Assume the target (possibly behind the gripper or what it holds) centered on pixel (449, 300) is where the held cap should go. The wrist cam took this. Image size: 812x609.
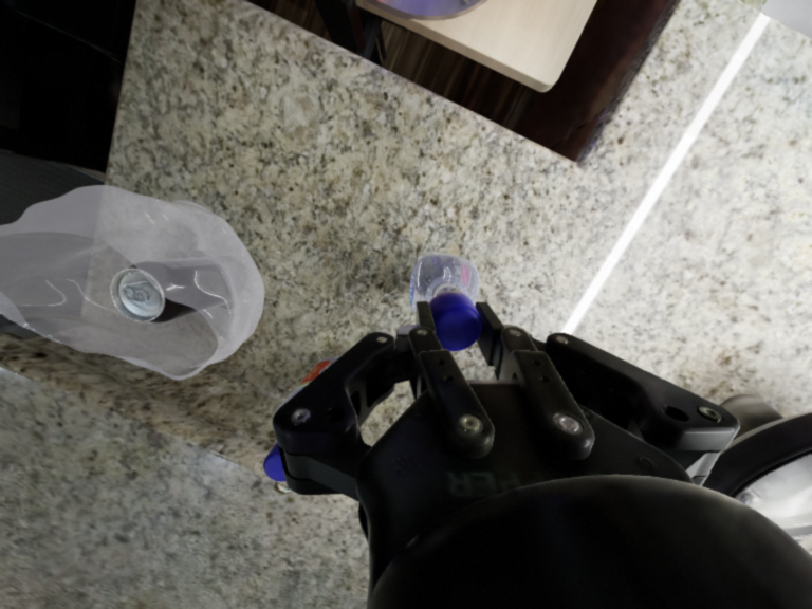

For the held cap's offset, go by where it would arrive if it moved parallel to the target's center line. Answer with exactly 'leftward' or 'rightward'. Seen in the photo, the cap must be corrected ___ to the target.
rightward
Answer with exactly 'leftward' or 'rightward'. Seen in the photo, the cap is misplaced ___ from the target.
leftward
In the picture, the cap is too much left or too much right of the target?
Too much left
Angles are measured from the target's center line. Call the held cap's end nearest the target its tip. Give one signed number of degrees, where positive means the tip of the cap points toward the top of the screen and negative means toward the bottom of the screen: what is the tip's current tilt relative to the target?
11.7
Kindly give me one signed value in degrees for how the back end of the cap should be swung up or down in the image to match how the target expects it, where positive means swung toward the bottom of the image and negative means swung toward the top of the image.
-11.7°
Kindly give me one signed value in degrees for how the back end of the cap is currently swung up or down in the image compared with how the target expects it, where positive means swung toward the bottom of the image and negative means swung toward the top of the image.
+11.7°
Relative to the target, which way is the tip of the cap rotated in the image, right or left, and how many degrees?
Left, 3.4 degrees
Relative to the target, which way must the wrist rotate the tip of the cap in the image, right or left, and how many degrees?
Right, 3.4 degrees
